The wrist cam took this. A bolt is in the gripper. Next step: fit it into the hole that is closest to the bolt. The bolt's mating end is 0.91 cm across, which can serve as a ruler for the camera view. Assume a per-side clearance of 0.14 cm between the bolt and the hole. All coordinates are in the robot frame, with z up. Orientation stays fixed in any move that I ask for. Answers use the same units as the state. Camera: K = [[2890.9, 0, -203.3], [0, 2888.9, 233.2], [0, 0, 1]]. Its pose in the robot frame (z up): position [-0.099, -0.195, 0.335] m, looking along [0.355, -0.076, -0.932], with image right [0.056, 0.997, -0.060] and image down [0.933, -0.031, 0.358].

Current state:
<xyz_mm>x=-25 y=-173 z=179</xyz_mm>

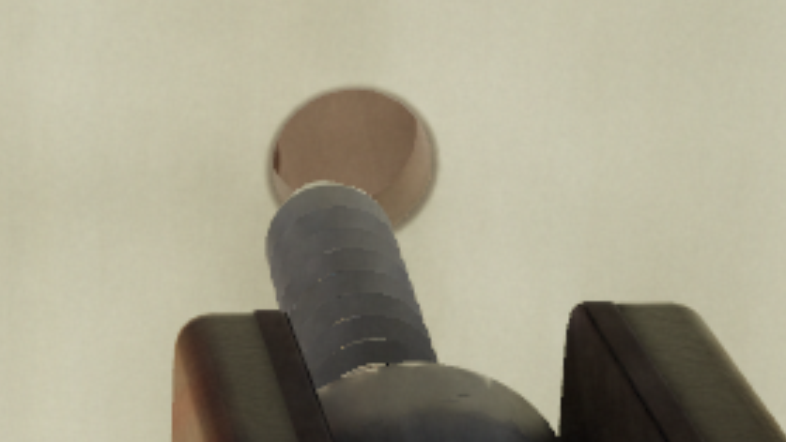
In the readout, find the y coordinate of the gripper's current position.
-173 mm
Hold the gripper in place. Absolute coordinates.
x=-25 y=-173 z=179
